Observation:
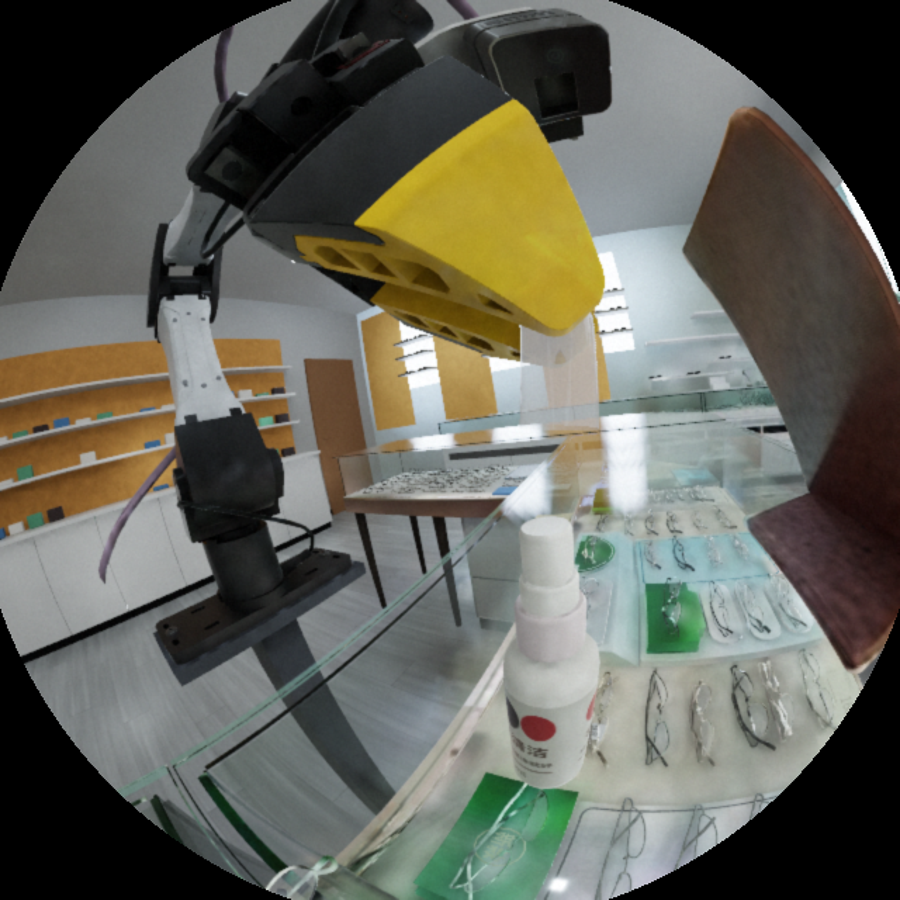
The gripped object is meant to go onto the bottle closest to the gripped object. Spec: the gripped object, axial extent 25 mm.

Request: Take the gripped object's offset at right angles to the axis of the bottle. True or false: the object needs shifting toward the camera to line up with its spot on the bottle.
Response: False
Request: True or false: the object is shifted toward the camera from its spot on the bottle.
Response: True
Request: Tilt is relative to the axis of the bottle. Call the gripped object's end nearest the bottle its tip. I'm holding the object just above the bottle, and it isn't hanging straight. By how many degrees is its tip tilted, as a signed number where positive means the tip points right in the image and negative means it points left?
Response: -8.3°
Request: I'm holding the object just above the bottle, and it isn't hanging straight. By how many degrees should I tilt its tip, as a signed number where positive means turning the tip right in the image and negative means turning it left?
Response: 8.3°
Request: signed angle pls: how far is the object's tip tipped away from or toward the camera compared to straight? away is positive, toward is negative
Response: -9.6°
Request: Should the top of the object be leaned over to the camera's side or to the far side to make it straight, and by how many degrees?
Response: To the camera's side, 9.6 degrees.
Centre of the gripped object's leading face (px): (559, 428)
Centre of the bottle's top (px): (545, 525)
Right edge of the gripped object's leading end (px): (598, 429)
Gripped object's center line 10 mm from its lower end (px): (559, 379)
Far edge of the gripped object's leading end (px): (557, 430)
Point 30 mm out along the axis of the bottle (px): (530, 395)
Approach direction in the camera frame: [0.16, 0.98, 0.12]
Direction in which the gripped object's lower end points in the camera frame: [-0.03, 1.00, 0.01]
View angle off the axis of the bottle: 67.7°
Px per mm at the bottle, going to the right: 4.2
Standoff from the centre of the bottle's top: 22.6 mm
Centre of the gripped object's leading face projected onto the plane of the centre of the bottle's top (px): (568, 532)
